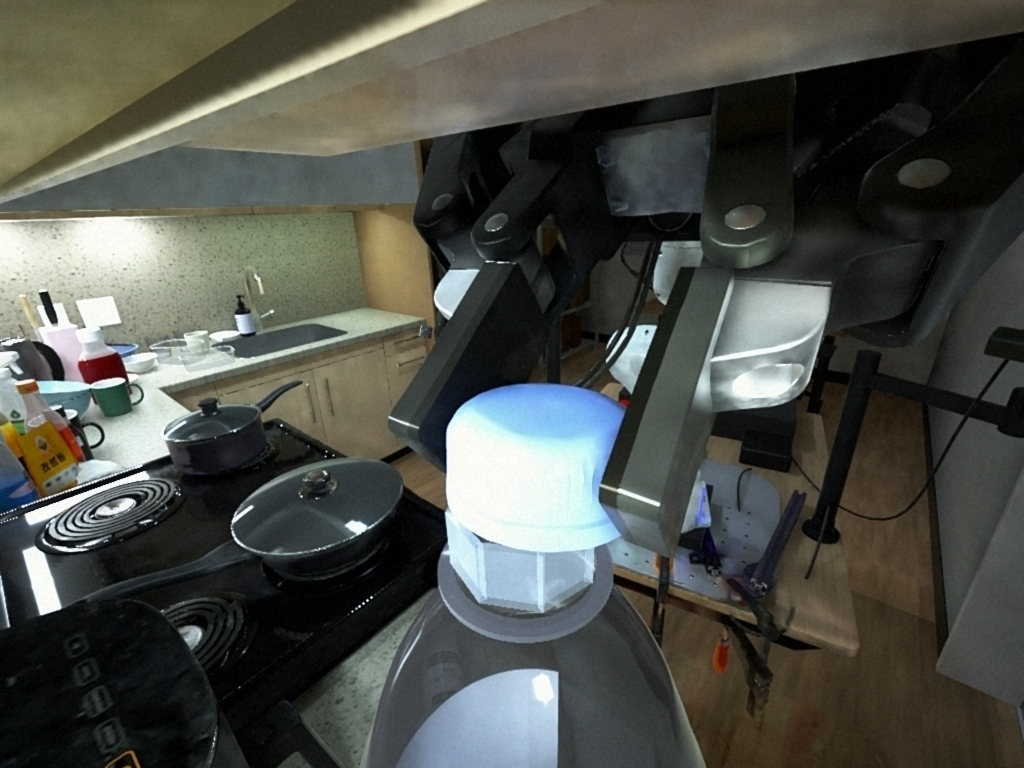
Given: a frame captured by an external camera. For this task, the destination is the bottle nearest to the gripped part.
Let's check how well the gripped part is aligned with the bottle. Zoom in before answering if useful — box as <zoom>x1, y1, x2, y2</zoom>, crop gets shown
<zoom>380, 310, 760, 690</zoom>
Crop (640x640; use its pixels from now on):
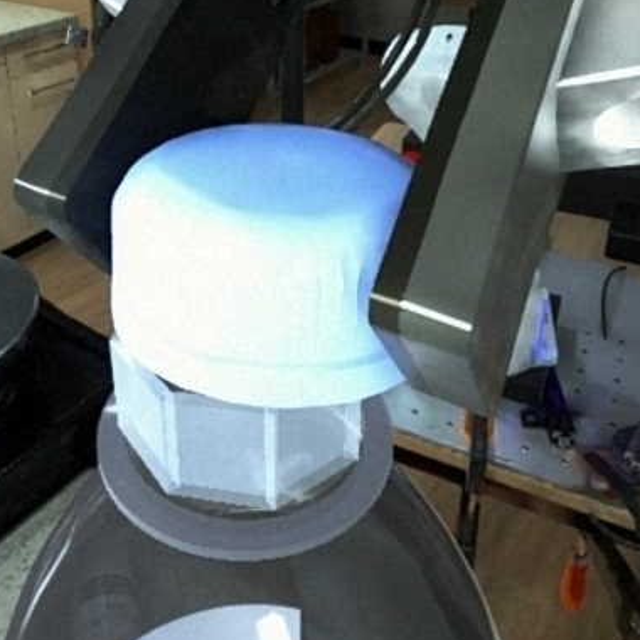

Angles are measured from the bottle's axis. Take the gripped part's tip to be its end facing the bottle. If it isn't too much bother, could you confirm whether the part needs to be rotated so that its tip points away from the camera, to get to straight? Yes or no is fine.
Yes

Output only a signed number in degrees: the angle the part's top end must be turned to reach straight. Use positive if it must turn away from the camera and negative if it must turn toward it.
-3

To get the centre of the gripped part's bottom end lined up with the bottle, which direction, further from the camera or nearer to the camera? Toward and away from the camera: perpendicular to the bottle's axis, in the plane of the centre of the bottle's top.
Further

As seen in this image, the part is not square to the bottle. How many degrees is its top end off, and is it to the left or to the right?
3 degrees, to the right
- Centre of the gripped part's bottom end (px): (274, 303)
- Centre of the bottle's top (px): (241, 322)
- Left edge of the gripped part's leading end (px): (114, 297)
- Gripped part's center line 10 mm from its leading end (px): (278, 212)
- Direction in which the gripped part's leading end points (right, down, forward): [-0.02, 0.95, 0.32]
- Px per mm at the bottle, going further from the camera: 5.9
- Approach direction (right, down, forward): [0.03, 0.93, 0.37]
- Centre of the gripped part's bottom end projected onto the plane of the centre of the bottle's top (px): (274, 328)
